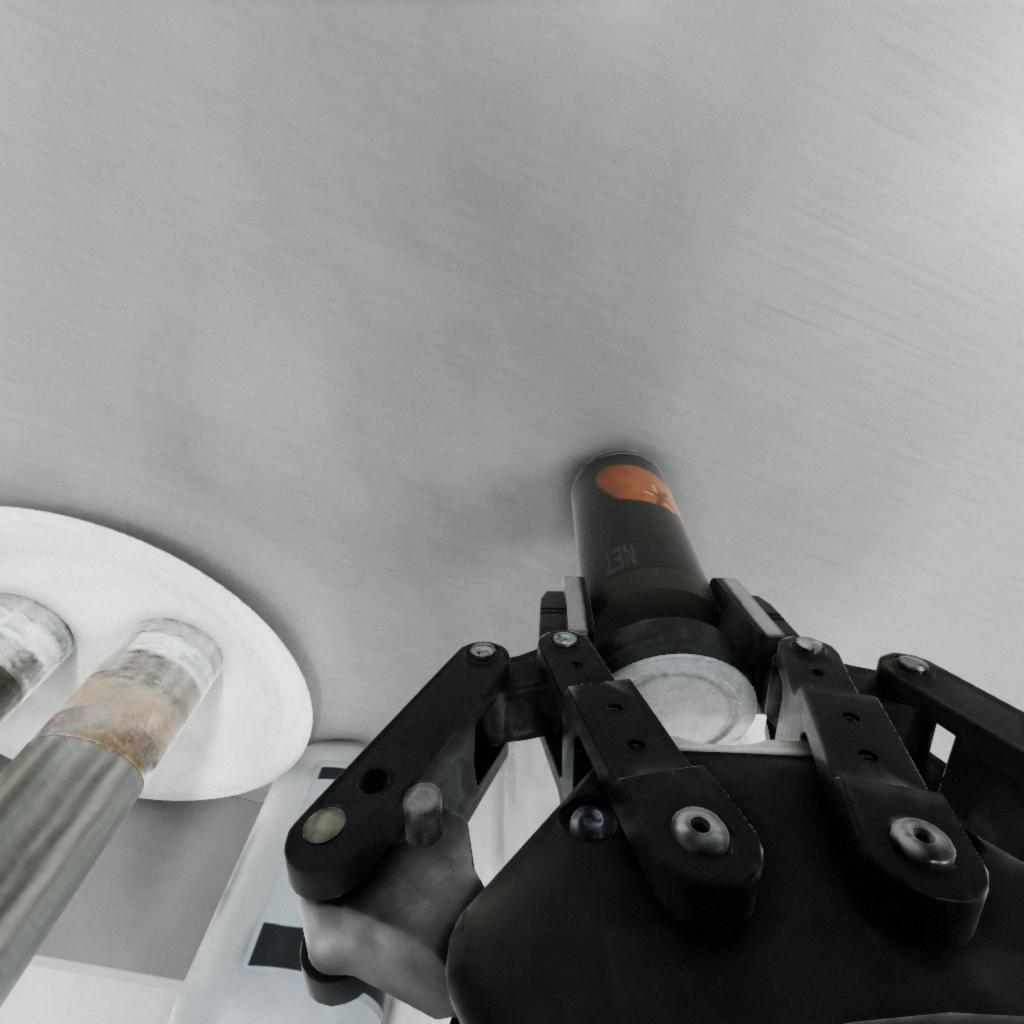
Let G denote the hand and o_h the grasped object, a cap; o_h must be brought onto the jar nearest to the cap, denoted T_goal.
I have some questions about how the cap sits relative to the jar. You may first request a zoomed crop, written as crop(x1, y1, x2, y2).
crop(480, 480, 770, 770)
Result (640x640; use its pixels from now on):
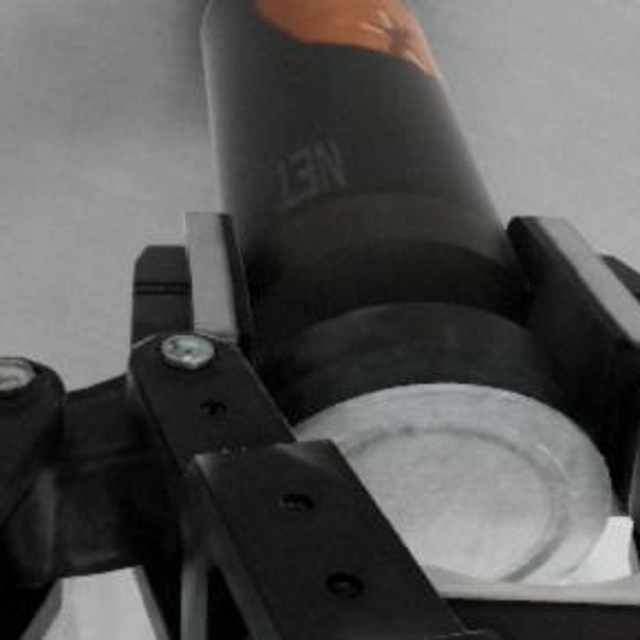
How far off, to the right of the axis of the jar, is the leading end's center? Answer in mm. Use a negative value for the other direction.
-0.6
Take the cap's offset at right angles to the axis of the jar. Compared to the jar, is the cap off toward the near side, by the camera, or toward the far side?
Toward the near side, 3.4 mm.
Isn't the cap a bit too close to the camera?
Yes
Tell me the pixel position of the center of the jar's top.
[387, 356]
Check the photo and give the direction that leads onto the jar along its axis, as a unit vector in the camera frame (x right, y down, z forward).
[0.04, -0.53, 0.85]
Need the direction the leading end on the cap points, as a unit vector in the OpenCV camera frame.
[0.04, -0.52, 0.85]
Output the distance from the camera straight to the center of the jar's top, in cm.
16.5 cm
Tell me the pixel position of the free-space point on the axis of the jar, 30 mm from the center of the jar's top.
[437, 555]
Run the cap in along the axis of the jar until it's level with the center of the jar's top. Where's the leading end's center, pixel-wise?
[378, 338]
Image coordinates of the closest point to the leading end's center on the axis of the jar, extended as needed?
[409, 445]
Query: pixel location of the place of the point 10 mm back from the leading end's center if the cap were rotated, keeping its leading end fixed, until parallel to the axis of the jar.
[417, 497]
